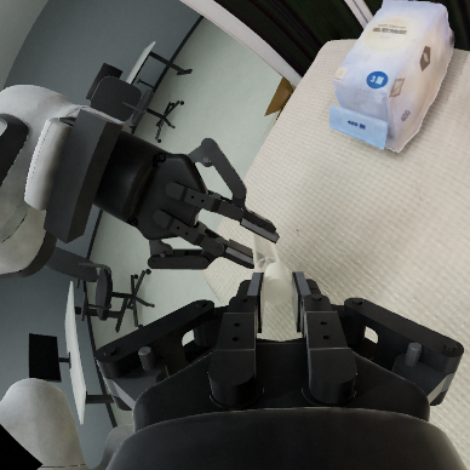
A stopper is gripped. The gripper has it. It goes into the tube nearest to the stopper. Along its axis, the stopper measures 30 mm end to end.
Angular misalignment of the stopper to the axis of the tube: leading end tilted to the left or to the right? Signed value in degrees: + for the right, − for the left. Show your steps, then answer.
Leading end at (277, 272)
30 mm back along its center line: (277, 292)
If it were straight, that would be at (283, 291)
The difference has a component of 5.3 px to the left
At about 1.66 px/mm, that's 5.3 / 1.66 = 3.2 mm
Its tail end leans asin(3.2 / 30) = 6° that way, so its leading end points to the right
Final answer: 6

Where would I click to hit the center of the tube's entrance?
(268, 270)

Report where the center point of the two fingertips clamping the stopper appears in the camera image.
(278, 291)

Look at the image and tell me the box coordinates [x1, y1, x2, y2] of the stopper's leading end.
[265, 261, 288, 282]

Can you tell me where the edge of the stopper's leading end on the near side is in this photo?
(274, 261)

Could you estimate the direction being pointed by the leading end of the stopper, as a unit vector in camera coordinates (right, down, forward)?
[0.02, -0.27, 0.96]

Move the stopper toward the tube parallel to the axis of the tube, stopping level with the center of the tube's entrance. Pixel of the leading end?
(276, 268)

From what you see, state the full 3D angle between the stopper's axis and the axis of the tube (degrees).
6
